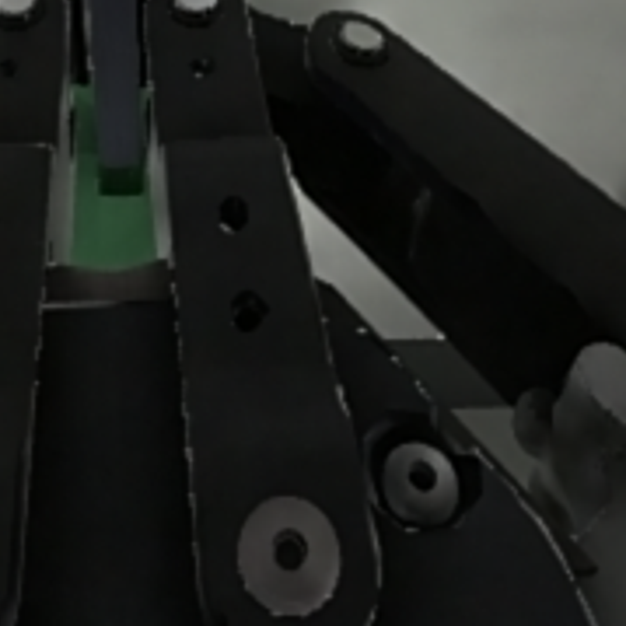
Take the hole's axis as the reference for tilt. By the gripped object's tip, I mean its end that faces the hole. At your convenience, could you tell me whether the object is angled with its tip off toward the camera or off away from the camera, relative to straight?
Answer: Toward
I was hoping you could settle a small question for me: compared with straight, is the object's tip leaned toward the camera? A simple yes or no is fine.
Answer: Yes
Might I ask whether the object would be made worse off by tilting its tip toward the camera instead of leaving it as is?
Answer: Yes
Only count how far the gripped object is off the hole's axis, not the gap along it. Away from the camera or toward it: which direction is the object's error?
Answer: Away from the camera.
